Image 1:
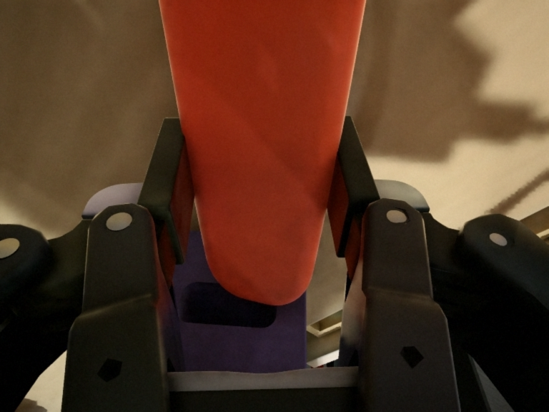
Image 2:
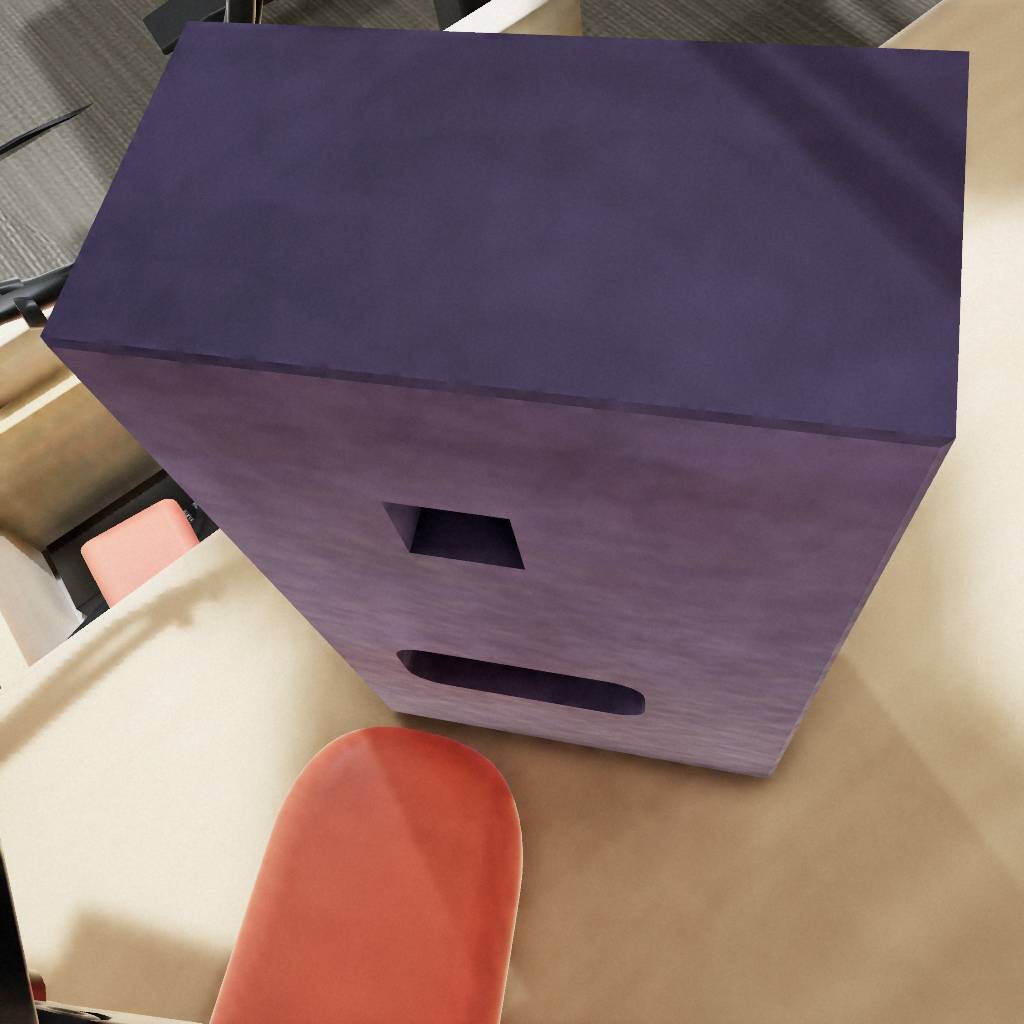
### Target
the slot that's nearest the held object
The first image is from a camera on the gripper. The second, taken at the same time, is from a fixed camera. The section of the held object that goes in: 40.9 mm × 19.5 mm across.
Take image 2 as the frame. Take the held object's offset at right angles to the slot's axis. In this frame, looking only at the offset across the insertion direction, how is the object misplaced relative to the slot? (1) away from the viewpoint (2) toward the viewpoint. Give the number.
1
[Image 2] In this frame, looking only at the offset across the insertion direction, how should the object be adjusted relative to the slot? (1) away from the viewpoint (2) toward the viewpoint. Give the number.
2
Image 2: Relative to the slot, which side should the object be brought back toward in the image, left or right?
Right
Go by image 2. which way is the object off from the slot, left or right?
left
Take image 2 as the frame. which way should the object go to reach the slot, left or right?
right
